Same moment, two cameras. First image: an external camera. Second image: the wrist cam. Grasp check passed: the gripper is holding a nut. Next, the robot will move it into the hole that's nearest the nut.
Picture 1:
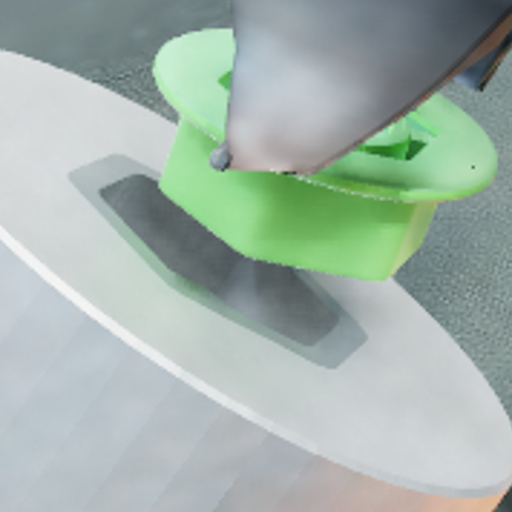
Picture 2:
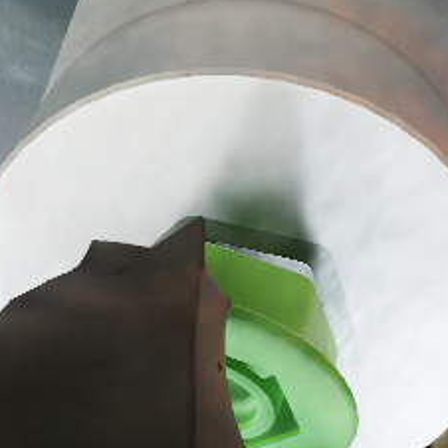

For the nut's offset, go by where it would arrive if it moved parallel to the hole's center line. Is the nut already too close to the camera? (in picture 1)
No
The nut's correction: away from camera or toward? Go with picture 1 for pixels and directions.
Toward the camera.
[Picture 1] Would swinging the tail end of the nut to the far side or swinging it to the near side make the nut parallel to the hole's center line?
far side
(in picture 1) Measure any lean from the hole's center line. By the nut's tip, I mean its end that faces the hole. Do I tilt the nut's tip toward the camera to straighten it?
Yes.
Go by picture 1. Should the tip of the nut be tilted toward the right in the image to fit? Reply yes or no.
no
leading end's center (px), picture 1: (292, 216)
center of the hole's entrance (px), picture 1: (221, 257)
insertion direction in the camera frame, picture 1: [-0.59, 0.80, 0.11]
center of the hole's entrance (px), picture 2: (230, 325)
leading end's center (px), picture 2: (232, 315)
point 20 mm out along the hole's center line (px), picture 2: (216, 438)
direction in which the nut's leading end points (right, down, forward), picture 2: [0.26, -0.73, 0.63]
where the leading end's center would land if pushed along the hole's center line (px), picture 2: (236, 287)
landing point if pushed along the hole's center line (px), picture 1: (258, 263)
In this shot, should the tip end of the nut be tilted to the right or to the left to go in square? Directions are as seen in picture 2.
It should be tilted to the left.
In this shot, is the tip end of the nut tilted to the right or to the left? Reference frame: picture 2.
It's tilted to the right.
